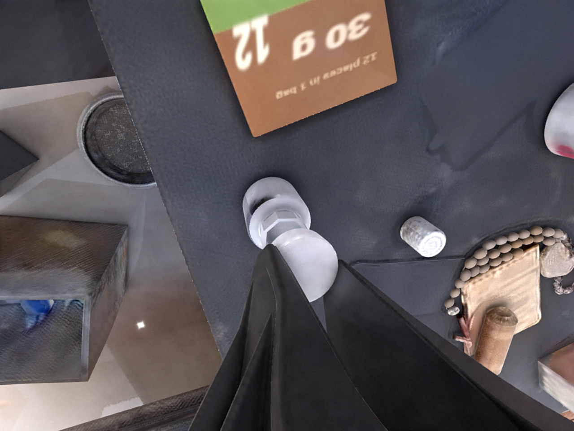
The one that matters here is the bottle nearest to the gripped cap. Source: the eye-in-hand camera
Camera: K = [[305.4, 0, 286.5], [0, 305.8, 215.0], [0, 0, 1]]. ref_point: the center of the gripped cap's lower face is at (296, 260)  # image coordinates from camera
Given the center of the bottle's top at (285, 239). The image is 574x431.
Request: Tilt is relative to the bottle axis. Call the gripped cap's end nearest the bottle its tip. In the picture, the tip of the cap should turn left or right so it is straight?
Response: right
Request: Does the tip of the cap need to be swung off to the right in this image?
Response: Yes.
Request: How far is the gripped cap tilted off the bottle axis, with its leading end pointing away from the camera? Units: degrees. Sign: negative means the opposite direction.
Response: 9
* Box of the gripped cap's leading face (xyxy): [263, 227, 327, 291]
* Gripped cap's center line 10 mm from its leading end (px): (304, 270)
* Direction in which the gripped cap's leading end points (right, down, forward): [-0.28, -0.25, 0.93]
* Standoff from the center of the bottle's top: 18.5 mm
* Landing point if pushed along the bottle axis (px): (286, 237)
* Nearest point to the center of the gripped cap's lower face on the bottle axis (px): (295, 262)
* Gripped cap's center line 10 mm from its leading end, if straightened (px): (302, 275)
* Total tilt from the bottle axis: 11°
